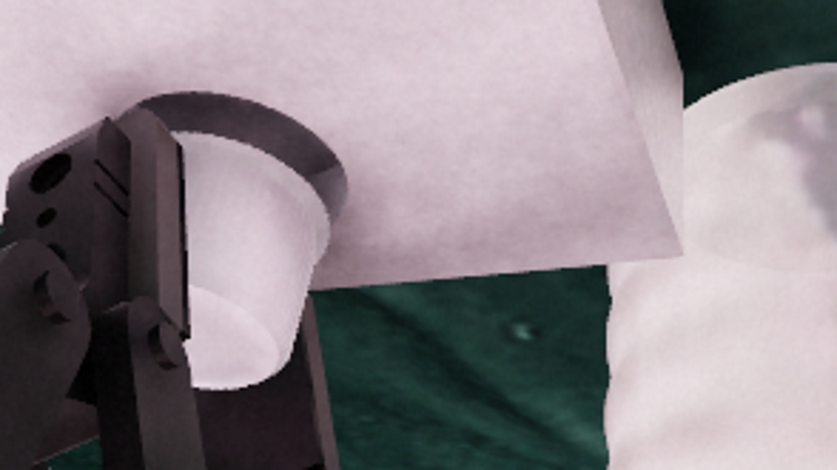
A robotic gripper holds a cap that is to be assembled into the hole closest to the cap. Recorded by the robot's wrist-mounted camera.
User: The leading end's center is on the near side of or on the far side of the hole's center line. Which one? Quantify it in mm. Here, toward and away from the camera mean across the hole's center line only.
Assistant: Far side, 5.7 mm

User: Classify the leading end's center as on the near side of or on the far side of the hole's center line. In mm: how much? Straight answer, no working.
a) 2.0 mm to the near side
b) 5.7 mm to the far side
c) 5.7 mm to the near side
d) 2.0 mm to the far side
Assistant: b

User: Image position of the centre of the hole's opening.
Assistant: (227, 175)

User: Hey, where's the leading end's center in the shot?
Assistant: (215, 209)

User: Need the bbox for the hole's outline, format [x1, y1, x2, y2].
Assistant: [108, 91, 348, 245]

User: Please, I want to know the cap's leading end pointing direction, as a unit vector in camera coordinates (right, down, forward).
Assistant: [0.21, -0.79, 0.58]

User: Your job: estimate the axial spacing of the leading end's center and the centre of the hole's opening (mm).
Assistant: 2.6 mm

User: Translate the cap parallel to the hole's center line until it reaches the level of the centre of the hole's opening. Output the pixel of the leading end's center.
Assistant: (219, 195)
